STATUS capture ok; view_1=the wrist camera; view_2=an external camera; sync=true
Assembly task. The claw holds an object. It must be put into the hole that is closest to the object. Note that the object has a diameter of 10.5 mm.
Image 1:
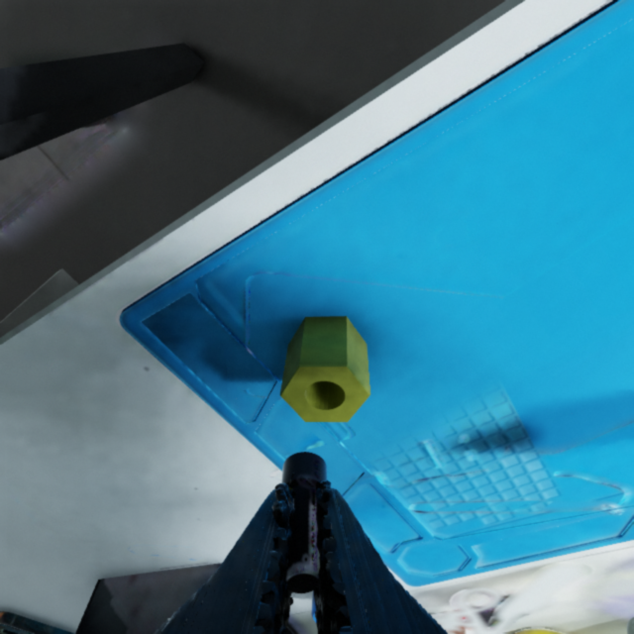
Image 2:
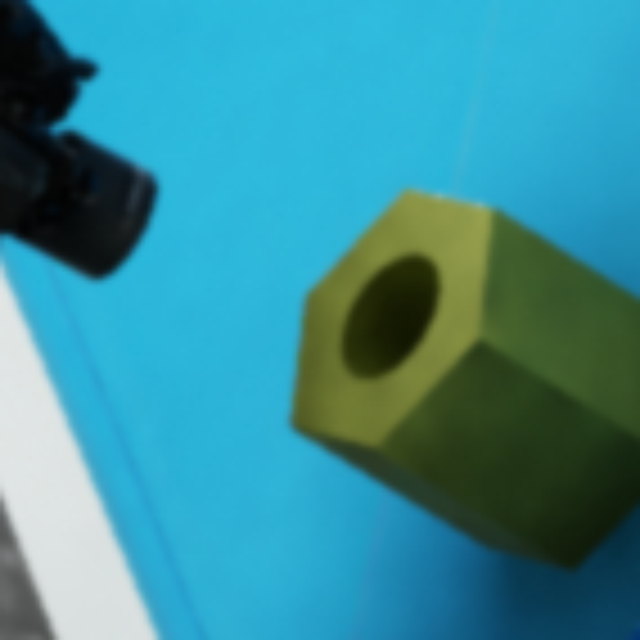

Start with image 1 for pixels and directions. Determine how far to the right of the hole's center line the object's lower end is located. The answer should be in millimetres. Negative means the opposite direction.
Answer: -4.1

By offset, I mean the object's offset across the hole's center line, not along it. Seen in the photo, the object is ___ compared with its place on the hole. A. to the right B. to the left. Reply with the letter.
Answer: B

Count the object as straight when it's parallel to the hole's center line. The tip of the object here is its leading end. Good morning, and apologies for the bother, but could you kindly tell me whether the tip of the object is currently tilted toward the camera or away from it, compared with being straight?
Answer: Away

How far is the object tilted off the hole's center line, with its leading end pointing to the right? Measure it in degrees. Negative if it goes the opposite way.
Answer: -3

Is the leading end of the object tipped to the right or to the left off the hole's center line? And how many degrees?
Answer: Left, 3 deg

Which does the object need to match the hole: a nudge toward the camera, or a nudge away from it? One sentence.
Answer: It needs a nudge away from the camera.

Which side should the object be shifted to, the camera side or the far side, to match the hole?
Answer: The far side, 3.7 mm.
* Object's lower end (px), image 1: (304, 468)
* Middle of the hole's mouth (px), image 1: (324, 395)
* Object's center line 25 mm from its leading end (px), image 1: (303, 568)
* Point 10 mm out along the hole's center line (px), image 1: (323, 421)
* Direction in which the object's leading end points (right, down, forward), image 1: [-0.02, -0.42, 0.91]
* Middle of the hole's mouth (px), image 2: (390, 317)
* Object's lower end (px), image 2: (121, 225)
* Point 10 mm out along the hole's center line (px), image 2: (308, 266)
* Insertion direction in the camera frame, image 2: [0.69, 0.44, 0.57]
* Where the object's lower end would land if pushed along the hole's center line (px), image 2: (353, 368)
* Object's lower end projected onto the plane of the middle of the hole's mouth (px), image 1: (311, 386)

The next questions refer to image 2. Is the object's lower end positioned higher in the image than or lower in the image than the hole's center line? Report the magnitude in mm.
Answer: Lower, 5.5 mm

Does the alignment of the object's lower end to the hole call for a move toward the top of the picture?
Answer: Yes

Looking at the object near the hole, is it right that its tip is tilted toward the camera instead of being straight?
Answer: Yes

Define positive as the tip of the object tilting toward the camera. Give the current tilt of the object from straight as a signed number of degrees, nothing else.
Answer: 10
